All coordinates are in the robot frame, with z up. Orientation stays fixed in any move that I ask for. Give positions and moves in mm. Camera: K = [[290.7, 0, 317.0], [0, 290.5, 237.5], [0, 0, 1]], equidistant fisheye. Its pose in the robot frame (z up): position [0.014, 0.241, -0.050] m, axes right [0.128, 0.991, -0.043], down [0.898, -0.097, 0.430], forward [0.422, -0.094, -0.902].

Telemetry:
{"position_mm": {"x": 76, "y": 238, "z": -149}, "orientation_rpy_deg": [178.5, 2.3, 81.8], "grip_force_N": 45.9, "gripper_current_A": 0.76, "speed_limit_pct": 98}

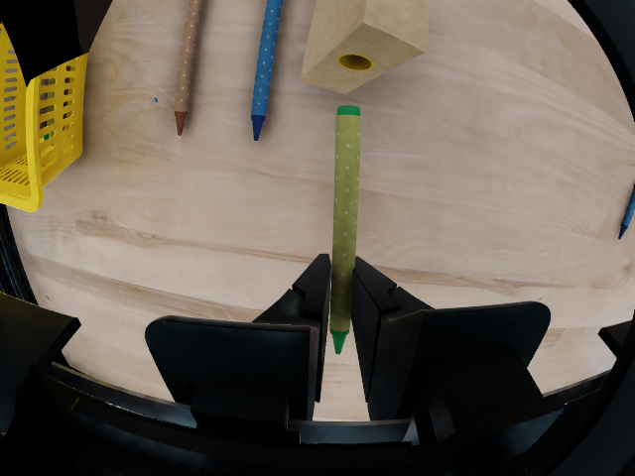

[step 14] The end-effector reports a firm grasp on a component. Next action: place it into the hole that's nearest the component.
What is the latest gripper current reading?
0.76 A

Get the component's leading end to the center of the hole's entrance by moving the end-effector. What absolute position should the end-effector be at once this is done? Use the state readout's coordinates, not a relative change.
{"x": 61, "y": 242, "z": -154}

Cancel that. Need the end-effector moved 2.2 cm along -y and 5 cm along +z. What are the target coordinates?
{"x": 76, "y": 216, "z": -99}
